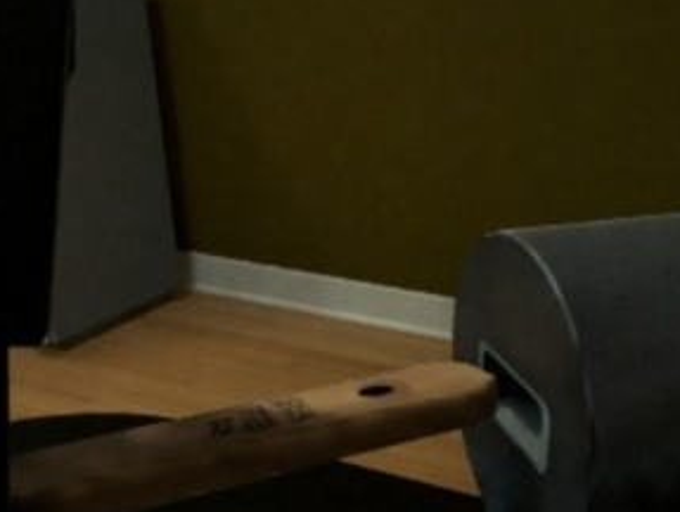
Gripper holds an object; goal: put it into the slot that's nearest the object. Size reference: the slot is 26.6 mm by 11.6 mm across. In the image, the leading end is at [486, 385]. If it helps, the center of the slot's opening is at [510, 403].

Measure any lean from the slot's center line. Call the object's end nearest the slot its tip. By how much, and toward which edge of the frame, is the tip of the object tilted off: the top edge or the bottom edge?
3° toward the top edge

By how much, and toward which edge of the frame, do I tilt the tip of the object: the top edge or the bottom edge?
3° toward the bottom edge

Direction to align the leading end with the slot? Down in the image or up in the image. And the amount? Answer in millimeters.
Down, 3.9 mm

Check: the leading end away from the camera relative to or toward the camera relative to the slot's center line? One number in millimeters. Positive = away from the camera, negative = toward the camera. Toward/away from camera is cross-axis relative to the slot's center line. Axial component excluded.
-1.0

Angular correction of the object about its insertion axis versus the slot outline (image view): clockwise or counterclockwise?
clockwise

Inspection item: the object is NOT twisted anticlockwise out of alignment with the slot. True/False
False

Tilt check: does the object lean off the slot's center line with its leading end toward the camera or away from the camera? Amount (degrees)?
Away, 5°

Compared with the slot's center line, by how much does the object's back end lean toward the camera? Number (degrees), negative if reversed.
5

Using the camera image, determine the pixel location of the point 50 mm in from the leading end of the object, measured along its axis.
[206, 445]

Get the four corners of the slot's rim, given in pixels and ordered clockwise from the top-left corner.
[483, 345], [543, 407], [539, 467], [482, 399]

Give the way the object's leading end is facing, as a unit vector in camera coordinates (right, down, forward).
[0.90, -0.18, 0.39]

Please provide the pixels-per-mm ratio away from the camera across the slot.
2.1

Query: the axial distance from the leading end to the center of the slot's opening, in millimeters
4.3 mm

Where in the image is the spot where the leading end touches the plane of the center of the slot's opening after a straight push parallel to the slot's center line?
[508, 381]

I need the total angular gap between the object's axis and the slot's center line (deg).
6°
